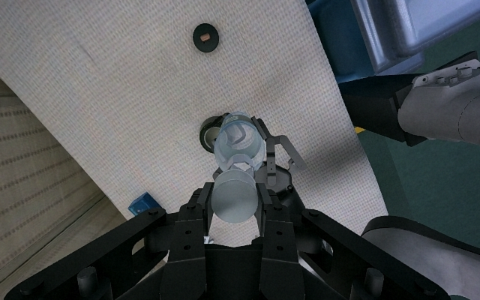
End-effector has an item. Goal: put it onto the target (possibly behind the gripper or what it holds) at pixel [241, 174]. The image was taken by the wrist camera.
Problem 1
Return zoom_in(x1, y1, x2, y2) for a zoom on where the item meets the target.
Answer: zoom_in(190, 120, 290, 220)
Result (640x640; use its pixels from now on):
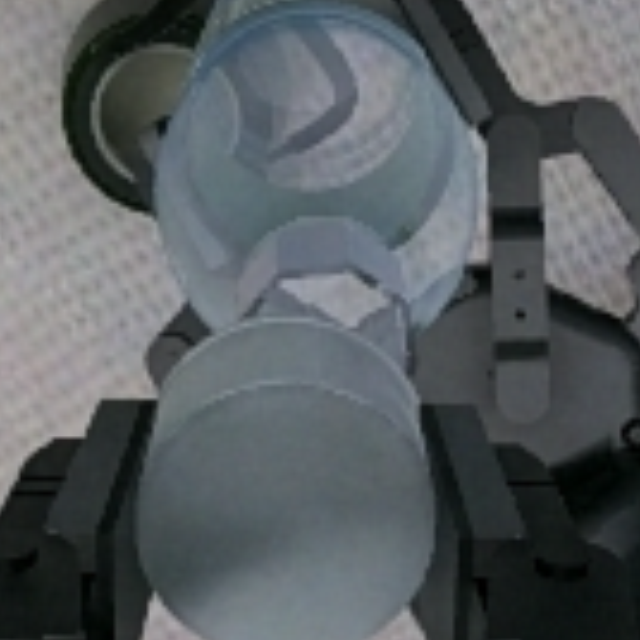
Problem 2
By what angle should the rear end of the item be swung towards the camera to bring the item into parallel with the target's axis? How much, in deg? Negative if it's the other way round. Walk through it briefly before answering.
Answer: Leading end at (287, 448)
20 mm back along its center line: (286, 521)
If it were straight, that would be at (285, 543)
The difference has a component of 21.1 px closer to the camera
At about 8.23 px/mm, that's 21.1 / 8.23 = 2.6 mm
Its rear end leans asin(2.6 / 20) = 7° that way, so its leading end points farther from the camera
So: -7
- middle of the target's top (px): (326, 349)
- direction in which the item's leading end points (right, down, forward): [-0.02, -0.19, 0.98]
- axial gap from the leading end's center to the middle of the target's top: 28.2 mm
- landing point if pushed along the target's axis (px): (288, 348)
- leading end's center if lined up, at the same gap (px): (331, 450)
